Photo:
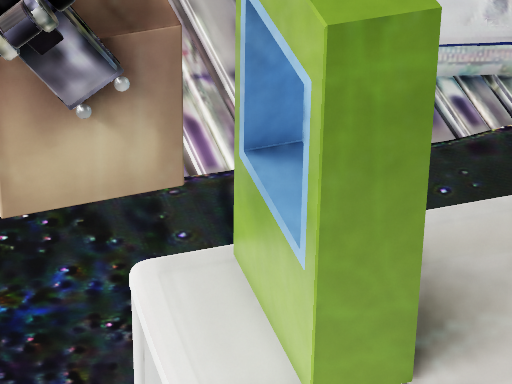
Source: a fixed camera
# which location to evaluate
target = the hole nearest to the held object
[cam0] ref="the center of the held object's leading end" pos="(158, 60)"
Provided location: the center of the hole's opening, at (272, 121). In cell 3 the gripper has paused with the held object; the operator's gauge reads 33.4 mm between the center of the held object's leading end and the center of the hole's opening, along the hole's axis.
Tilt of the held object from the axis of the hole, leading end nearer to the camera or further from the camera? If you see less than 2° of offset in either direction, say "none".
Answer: none

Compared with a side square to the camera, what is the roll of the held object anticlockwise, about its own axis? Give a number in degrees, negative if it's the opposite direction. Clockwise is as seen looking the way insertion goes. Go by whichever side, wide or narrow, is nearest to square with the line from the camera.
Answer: -34

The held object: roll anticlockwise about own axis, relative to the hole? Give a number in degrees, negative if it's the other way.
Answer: -1

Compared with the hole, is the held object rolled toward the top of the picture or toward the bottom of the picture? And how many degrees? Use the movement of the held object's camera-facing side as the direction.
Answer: Down, 1°

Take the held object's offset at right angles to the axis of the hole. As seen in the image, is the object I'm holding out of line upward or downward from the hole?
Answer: upward

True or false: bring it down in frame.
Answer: True

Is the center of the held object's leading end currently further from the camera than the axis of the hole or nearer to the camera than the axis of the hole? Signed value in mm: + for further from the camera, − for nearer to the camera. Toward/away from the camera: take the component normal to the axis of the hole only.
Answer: 2
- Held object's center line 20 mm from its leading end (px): (97, 70)
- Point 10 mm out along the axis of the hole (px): (243, 126)
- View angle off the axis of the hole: 74°
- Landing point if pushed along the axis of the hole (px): (258, 44)
